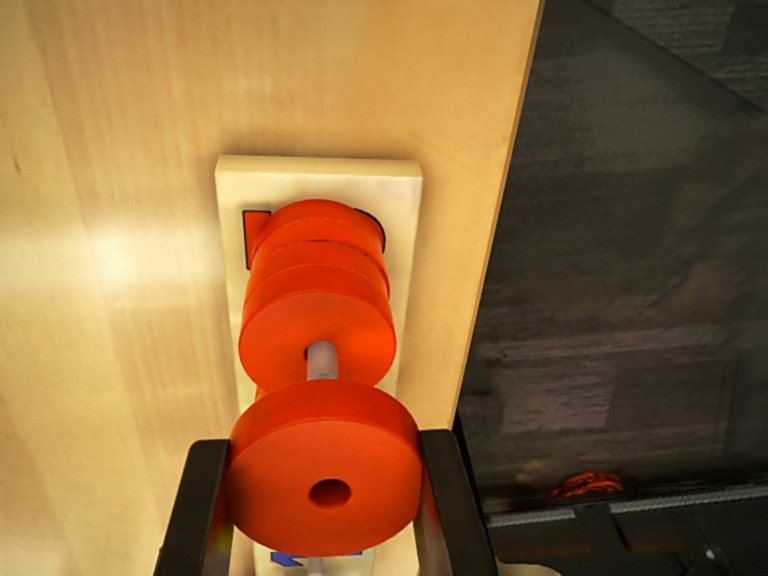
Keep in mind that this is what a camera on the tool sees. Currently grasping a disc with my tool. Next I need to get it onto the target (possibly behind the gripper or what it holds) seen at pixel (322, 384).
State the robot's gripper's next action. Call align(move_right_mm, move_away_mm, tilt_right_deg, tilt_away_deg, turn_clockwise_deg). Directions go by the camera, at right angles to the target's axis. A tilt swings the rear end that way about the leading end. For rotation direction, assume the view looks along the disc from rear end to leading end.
align(-0.3, 2.1, 1, 6, 0)
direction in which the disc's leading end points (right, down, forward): [-0.09, -0.52, 0.85]
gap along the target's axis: 19.7 mm
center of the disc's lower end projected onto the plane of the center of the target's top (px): (324, 377)
